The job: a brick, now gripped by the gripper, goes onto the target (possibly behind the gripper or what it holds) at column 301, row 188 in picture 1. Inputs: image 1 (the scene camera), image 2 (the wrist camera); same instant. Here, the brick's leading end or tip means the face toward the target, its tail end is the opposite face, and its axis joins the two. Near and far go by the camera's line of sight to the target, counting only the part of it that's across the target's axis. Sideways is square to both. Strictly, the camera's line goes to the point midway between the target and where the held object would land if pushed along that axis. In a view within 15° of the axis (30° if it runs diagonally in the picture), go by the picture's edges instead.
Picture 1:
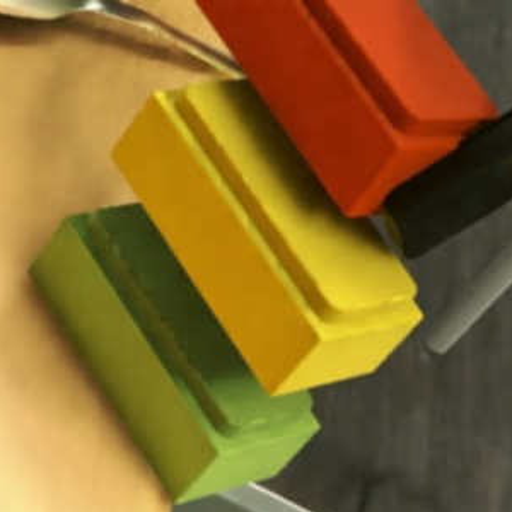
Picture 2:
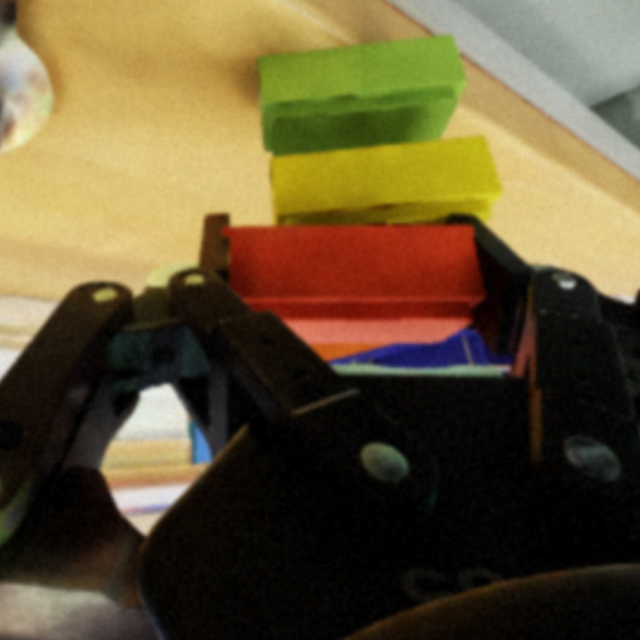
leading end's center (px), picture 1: x=319, y=101
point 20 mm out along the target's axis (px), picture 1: x=356, y=120
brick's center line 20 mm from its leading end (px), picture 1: x=371, y=27
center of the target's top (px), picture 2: x=383, y=239
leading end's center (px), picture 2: x=336, y=247
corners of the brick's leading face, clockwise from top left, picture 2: x=222, y=225, x=473, y=224, x=431, y=265, x=221, y=266
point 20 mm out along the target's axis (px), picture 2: x=396, y=304
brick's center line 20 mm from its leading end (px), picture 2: x=343, y=318
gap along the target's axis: 5.9 mm
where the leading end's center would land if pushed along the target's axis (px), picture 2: x=332, y=227
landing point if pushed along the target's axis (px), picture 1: x=303, y=120
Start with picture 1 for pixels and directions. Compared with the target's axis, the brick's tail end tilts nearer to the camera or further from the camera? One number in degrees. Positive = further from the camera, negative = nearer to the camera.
2
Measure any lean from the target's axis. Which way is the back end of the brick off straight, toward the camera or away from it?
Away from the camera, by 2°.
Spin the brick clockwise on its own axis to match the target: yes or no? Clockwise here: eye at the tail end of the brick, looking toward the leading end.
no
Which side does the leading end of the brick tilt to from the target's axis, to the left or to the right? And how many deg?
right, 3°
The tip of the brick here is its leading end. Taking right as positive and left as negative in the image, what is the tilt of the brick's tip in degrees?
3°
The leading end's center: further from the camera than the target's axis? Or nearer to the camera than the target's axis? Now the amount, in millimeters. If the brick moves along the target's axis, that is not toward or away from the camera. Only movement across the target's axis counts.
further, 19.8 mm
